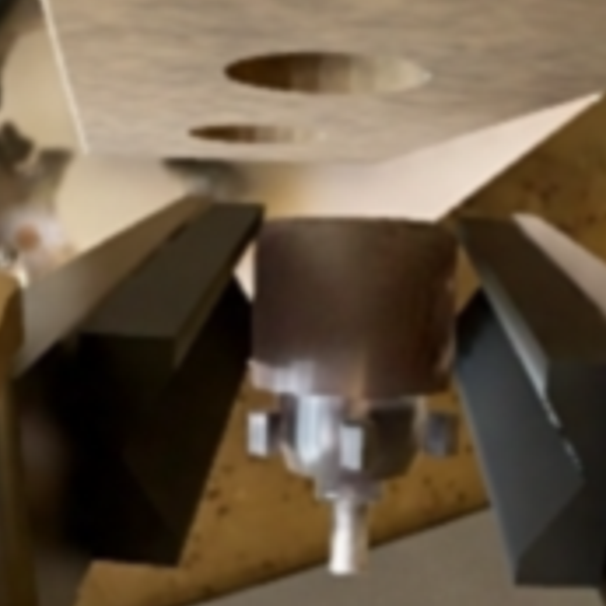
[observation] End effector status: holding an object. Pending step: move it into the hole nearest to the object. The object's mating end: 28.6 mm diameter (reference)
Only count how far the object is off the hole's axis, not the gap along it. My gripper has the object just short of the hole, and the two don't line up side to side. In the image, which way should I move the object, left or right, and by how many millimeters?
Left, 5 mm
